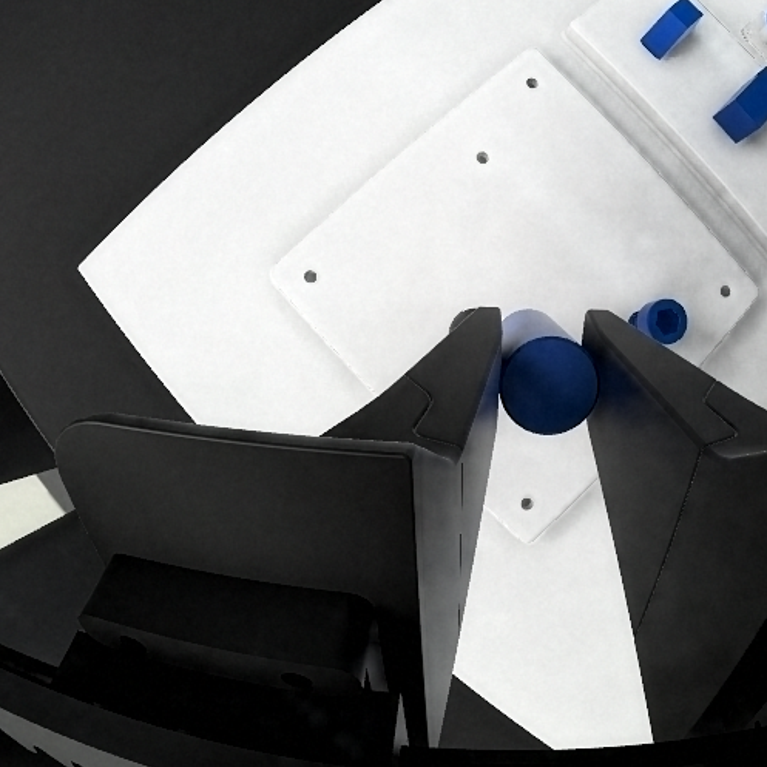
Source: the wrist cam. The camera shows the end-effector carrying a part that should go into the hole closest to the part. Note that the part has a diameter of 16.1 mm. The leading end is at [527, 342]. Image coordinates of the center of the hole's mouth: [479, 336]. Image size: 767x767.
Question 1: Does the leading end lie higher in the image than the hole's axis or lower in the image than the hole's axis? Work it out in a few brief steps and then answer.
Leading end at [527, 342], hole at [479, 336]
Gap along the axis ≈ 30.6 mm
Pushed straight in, it lands at [506, 344]
Its miss has a component of 8.9 px down in the image
Scale that way ≈ 3.5 px/mm
Offset = 8.9 / 3.5 = 2.5 mm
Answer: Lower

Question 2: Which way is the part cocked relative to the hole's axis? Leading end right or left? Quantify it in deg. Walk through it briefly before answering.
Leading end at [527, 342]
30 mm back along its center line: [539, 365]
If it were straight, that would be at [559, 339]
The difference has a component of 19.9 px left
At about 5.16 px/mm, that's 19.9 / 5.16 = 3.9 mm
Its tail end leans asin(3.9 / 30) = 7° that way, so its leading end points right
Answer: Right, 7 degrees

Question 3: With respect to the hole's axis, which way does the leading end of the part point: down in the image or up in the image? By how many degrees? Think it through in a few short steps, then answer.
Leading end at [527, 342]
30 mm back along its center line: [539, 365]
If it were straight, that would be at [559, 339]
The difference has a component of 25.9 px down in the image
At about 5.31 px/mm, that's 25.9 / 5.31 = 4.9 mm
Its tail end leans asin(4.9 / 30) = 9° that way, so its leading end points up in the image
Answer: Up, 9 degrees

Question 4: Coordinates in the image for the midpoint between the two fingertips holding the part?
[532, 335]

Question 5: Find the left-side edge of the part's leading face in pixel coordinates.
[493, 342]

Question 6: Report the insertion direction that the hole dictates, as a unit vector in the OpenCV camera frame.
[-0.10, 0.13, 0.99]

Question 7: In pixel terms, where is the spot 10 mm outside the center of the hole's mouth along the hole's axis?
[483, 334]

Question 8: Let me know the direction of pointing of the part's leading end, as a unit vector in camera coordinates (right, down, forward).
[0.03, -0.03, 1.00]

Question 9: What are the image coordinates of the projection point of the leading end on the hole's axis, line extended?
[495, 332]
